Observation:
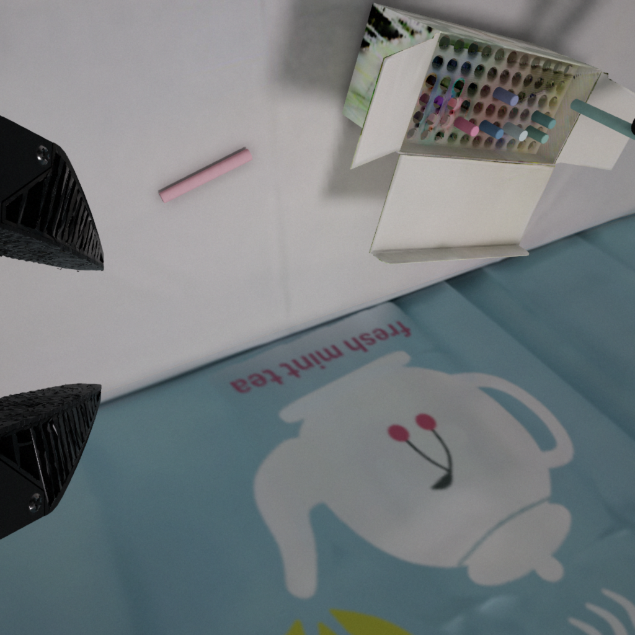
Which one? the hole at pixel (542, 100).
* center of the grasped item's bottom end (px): [573, 103]
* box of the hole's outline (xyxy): [538, 94, 546, 105]
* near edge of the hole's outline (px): [539, 98]
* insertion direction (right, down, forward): [-0.48, -0.59, 0.64]
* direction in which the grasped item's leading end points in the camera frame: [-0.47, -0.60, 0.64]
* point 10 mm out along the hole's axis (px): [551, 104]
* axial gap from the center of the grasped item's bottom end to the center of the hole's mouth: 26 mm
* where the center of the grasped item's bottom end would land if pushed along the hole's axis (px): [548, 92]
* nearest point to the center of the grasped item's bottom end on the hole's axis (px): [567, 111]
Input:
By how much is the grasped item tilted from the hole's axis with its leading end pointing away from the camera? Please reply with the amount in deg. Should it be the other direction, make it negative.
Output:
0
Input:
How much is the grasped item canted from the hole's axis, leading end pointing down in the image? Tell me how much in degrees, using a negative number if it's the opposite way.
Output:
-1
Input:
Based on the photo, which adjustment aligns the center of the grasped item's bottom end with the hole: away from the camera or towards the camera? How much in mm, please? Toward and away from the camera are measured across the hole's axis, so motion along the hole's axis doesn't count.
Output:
towards, 2 mm
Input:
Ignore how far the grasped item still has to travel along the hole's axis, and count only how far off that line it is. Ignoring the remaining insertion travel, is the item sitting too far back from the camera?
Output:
Yes.
